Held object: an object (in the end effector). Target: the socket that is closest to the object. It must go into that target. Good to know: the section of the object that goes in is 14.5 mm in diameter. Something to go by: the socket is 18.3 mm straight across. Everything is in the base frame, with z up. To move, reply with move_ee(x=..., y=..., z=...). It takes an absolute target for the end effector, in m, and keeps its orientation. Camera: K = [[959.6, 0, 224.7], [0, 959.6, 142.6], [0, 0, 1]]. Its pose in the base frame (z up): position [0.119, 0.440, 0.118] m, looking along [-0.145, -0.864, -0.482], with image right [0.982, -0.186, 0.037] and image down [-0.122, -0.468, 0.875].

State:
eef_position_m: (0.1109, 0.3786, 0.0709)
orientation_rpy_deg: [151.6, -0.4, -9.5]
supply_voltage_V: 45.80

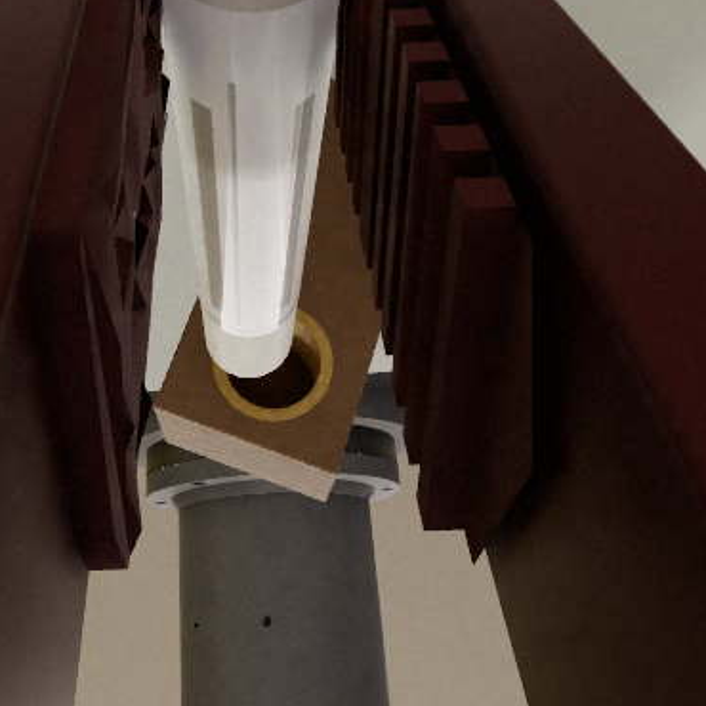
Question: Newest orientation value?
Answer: [151.6, -0.4, -9.5]

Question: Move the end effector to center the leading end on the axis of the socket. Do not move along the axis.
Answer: move_ee(x=0.1155, y=0.3778, z=0.0687)
